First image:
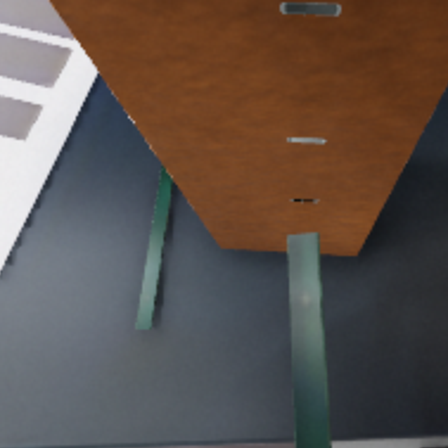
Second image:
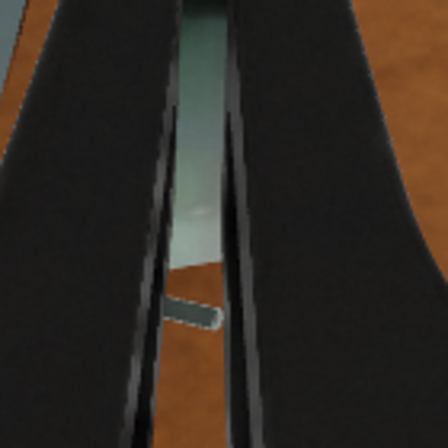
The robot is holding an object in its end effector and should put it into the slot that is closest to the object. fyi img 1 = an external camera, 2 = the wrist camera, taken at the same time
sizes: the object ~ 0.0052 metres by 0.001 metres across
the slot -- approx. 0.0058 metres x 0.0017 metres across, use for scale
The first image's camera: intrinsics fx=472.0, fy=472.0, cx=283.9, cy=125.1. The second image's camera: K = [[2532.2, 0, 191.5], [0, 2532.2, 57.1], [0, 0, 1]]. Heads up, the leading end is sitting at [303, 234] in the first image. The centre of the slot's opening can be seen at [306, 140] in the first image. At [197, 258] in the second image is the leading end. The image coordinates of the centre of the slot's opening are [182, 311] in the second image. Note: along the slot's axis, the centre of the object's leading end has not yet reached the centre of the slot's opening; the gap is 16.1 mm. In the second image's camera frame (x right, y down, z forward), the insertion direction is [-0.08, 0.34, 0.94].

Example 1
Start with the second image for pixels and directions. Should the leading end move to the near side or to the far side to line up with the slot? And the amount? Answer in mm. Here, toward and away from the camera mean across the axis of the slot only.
far side, 0.1 mm
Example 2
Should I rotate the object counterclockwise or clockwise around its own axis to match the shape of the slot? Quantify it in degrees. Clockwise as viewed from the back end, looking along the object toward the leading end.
clockwise, 22.7 degrees
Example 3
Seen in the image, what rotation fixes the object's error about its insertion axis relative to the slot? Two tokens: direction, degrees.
clockwise 22.7
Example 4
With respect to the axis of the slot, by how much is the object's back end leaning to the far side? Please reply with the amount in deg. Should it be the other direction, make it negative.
6.6
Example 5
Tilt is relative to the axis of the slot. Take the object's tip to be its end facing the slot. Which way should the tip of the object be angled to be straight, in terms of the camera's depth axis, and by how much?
Away from the camera, 6.6°
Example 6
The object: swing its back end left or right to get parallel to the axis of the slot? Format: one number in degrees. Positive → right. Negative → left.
5.9
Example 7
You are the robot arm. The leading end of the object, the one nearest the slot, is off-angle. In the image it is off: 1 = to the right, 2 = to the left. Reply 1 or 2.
1
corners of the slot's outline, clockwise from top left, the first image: [289, 137], [323, 139], [323, 143], [289, 141]
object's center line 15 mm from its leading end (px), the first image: [308, 339]
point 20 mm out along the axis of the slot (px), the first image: [301, 259]
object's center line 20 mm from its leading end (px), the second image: [202, 139]
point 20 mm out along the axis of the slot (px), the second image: [204, 243]
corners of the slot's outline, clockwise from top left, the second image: [150, 293], [220, 309], [215, 329], [145, 312]
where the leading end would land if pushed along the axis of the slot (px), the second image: [181, 312]
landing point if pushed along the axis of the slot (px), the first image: [307, 140]
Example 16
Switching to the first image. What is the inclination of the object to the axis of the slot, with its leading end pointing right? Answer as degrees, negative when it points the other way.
-5.5
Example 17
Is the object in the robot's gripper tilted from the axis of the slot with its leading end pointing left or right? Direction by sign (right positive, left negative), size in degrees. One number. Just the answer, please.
-5.5
